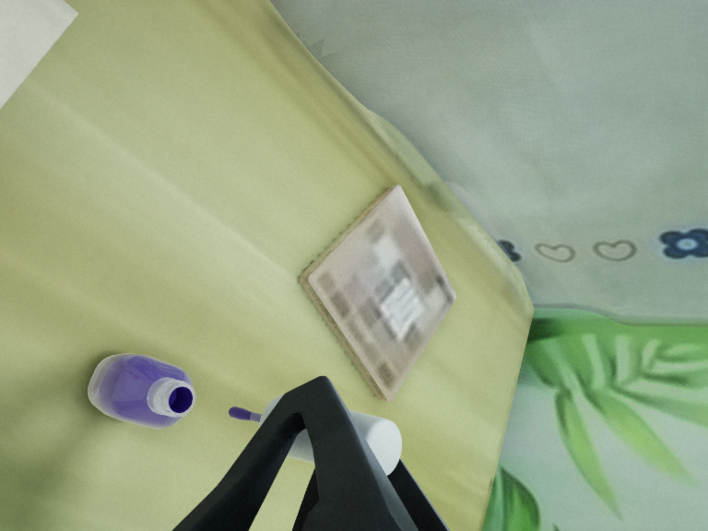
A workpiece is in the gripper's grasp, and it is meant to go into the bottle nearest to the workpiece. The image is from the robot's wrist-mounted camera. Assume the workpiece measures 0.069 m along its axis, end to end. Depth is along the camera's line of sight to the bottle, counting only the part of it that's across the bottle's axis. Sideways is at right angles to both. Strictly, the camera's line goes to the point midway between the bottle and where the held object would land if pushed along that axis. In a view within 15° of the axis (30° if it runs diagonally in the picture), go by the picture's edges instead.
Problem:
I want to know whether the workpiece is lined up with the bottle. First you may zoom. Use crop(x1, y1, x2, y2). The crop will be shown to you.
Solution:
crop(170, 340, 310, 480)
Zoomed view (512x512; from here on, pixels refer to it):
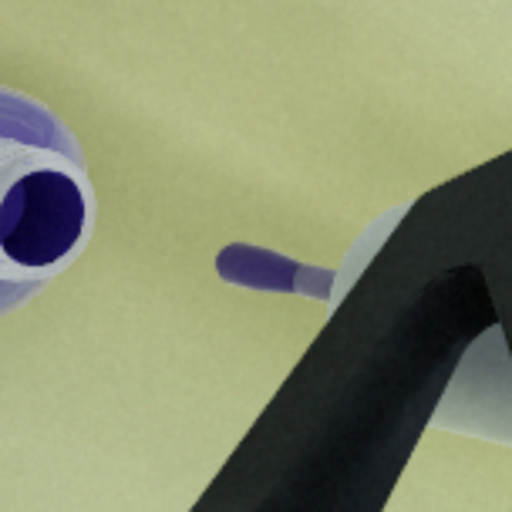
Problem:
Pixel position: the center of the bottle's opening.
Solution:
[41, 218]
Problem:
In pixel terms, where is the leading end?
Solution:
[228, 261]
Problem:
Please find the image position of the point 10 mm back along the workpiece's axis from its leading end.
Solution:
[290, 276]
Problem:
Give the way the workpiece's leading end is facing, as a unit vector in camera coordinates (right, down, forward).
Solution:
[-0.70, 0.06, 0.71]
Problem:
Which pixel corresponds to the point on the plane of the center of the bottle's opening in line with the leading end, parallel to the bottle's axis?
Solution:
[98, 229]
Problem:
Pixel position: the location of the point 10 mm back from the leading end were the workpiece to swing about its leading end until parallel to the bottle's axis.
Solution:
[290, 276]
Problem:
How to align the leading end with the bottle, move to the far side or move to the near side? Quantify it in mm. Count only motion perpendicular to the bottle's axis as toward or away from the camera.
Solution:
6.4 mm to the near side
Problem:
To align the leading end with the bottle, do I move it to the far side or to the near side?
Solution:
near side
